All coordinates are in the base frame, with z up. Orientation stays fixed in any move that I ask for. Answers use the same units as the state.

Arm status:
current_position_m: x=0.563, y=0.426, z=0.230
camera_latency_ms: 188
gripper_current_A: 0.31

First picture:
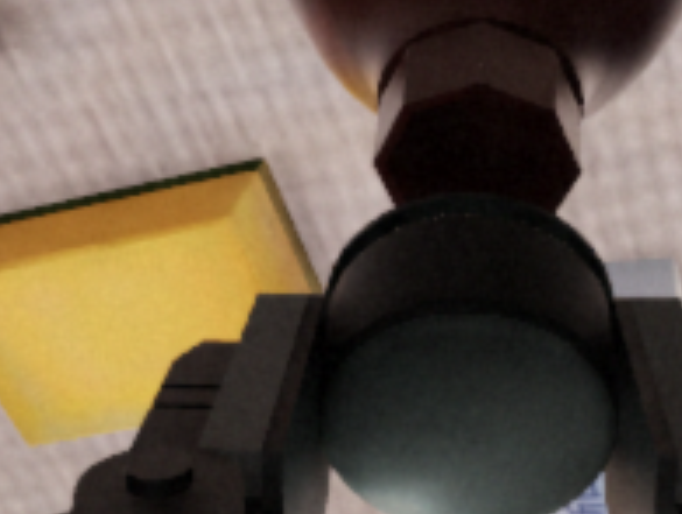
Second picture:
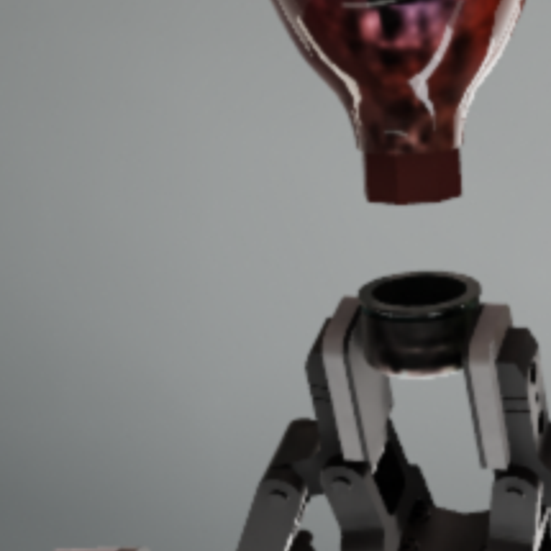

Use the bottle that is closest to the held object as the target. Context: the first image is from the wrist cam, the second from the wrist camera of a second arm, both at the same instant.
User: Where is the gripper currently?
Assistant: x=0.563, y=0.426, z=0.230
